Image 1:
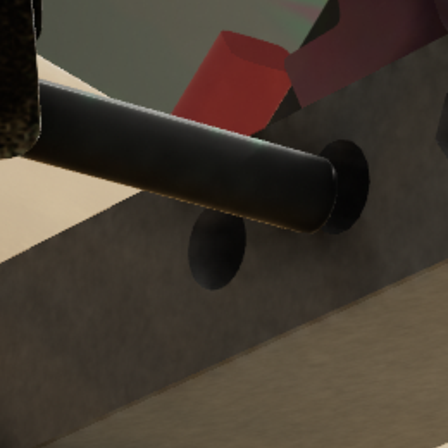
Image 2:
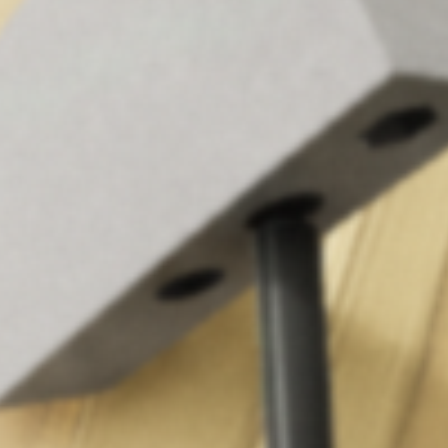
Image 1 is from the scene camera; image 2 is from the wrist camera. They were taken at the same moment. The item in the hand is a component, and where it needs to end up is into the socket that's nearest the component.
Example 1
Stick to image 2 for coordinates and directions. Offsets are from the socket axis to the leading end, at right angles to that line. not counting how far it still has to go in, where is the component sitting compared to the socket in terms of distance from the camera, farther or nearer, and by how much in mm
farther, 2 mm
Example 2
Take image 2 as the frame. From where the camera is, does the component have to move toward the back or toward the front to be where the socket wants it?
front
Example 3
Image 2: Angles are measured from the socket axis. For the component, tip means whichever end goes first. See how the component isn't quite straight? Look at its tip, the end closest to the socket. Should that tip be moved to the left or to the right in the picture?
Left
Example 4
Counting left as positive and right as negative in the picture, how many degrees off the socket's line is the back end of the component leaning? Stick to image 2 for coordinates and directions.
16°
